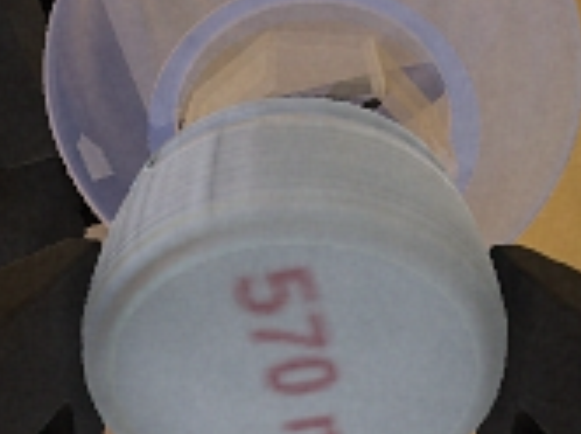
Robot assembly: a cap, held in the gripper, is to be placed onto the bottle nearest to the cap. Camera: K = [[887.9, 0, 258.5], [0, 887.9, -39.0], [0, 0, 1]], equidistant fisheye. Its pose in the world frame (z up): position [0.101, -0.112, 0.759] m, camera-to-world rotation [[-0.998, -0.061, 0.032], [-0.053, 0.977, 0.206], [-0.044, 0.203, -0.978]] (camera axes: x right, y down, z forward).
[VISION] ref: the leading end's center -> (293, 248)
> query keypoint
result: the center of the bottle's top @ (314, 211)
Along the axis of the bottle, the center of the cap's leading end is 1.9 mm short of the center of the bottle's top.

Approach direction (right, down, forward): [0.04, -0.20, 0.98]
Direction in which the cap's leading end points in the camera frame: [0.02, -0.29, 0.96]
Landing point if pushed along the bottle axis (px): (293, 238)
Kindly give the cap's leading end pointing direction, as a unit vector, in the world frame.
[0.02, -0.09, -1.00]
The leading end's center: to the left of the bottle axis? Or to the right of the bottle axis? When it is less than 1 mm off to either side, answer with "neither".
Left
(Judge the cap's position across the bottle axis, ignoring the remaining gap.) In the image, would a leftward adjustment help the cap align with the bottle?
No
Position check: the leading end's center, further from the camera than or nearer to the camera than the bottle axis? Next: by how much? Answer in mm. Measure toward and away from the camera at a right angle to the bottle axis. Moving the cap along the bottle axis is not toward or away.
3 mm further
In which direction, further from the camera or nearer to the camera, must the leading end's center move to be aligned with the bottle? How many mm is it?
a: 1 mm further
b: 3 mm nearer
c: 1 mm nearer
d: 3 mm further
b
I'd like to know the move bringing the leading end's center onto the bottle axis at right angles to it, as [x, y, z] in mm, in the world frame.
[-1.7, -3.0, 0.0]
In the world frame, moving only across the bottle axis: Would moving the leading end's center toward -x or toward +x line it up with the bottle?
-x
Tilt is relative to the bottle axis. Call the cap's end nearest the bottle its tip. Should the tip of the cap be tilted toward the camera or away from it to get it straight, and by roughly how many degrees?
Away from the camera, 5°
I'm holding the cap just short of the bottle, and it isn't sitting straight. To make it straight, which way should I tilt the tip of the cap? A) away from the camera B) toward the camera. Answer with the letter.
A
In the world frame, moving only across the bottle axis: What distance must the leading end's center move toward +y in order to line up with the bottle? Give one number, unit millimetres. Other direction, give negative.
-3
